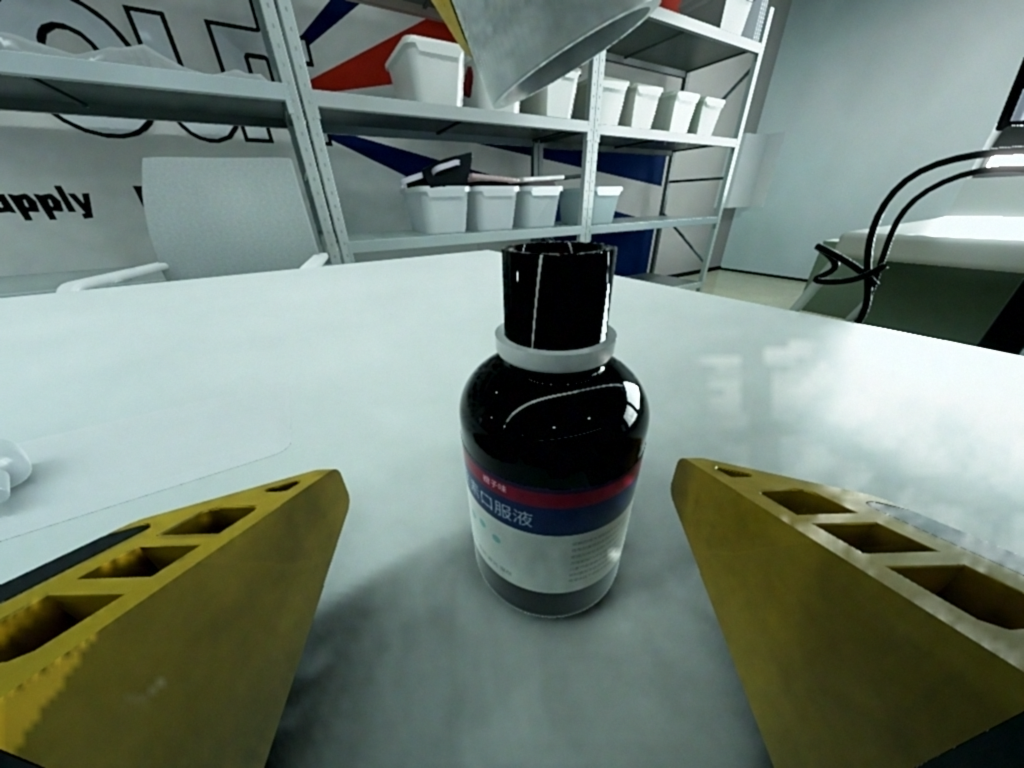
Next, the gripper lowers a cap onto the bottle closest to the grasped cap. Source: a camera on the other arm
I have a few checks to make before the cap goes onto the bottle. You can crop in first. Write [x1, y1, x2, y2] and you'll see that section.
[380, 0, 780, 400]
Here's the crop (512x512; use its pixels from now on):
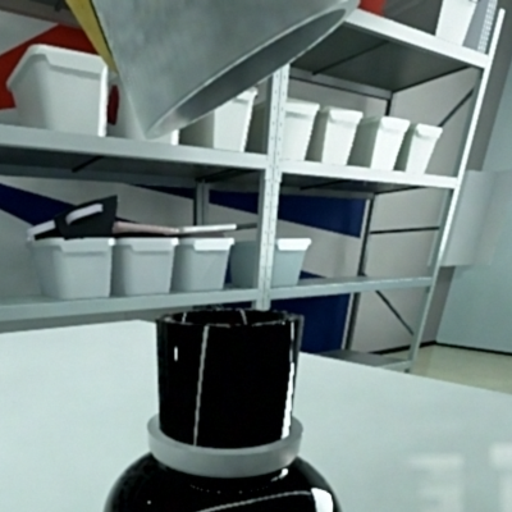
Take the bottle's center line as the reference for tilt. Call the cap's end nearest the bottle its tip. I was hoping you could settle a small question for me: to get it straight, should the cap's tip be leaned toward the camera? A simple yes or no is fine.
Yes
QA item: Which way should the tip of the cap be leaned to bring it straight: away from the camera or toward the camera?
The tip should be leaned 8.4° toward the camera.
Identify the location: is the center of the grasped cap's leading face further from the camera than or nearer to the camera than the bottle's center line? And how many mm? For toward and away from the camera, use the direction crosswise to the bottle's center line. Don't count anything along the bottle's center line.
nearer, 1.5 mm
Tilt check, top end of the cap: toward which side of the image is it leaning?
Left
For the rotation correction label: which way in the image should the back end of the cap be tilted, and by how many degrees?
Right, 22.6°
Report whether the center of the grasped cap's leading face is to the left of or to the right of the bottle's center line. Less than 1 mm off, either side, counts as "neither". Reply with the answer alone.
neither
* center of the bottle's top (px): (228, 316)
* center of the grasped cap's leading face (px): (242, 79)
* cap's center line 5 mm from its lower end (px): (228, 26)
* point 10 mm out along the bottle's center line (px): (231, 243)
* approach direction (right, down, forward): [0.02, 0.88, 0.48]
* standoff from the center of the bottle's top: 27.6 mm
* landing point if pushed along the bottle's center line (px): (231, 317)
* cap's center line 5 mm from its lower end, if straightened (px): (245, 22)
